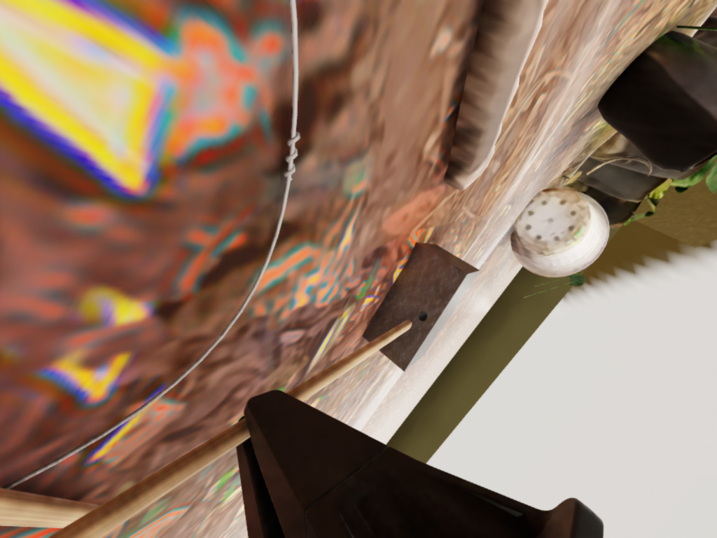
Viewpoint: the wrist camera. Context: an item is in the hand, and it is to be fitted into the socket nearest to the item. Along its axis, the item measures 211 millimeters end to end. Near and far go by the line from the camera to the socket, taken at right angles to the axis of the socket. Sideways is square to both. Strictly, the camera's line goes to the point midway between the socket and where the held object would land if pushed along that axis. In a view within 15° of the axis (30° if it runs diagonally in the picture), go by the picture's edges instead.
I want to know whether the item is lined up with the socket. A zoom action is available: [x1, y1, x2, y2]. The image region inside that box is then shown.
[360, 270, 460, 370]
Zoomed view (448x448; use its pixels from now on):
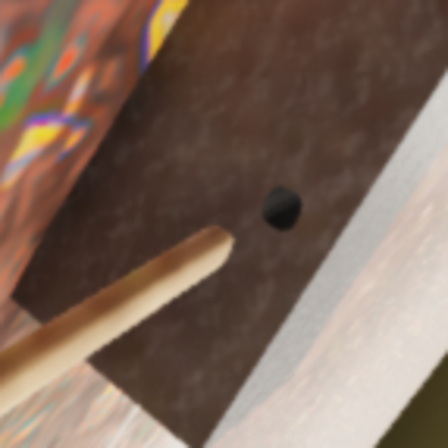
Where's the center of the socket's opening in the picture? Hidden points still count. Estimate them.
(281, 208)
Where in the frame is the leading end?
(218, 243)
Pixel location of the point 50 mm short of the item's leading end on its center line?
(31, 363)
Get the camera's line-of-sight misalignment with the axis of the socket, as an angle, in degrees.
22°
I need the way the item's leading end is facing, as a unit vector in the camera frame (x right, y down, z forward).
[0.52, -0.09, 0.85]
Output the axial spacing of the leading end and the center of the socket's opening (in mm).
9.9 mm
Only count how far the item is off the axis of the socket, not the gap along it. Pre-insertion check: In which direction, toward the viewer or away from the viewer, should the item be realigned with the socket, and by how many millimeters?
Toward the viewer, 6.3 mm
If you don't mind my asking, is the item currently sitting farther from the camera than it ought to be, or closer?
farther
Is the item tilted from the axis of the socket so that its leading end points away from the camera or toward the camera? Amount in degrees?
toward, 2°
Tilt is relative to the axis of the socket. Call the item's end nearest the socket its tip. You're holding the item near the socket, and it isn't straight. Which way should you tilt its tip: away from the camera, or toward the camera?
away
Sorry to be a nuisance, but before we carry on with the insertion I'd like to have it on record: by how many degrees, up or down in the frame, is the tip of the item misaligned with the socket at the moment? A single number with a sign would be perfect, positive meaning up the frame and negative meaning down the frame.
+2°
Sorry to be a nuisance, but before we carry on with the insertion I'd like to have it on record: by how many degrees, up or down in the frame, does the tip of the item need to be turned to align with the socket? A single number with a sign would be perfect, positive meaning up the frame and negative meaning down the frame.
-2°
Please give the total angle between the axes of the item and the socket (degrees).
3°
